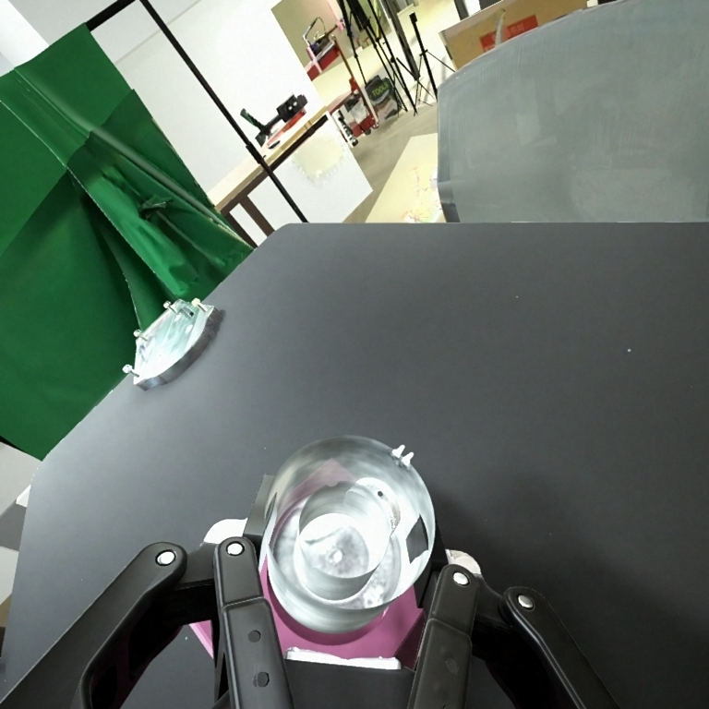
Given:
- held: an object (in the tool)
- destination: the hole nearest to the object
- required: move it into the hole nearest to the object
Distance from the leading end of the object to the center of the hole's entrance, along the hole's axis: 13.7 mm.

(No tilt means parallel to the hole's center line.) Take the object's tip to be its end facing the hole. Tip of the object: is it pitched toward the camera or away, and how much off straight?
Away, 6°
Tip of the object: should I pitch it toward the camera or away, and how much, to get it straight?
Toward, 6°
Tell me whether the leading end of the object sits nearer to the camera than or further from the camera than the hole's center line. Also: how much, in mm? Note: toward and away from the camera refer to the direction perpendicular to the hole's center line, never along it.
further, 0.1 mm
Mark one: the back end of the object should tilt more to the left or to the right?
left
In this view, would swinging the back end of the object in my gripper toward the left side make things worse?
No
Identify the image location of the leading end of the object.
[335, 554]
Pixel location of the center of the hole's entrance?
[332, 567]
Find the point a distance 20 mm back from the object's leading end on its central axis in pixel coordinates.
[341, 538]
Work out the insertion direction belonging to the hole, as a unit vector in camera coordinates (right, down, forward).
[-0.14, 0.77, 0.62]
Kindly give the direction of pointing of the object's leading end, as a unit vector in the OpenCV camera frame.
[-0.15, 0.69, 0.71]
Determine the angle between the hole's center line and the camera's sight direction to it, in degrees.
22 degrees
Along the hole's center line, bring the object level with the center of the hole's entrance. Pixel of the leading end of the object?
[332, 567]
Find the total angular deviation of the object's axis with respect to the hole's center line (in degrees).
7 degrees
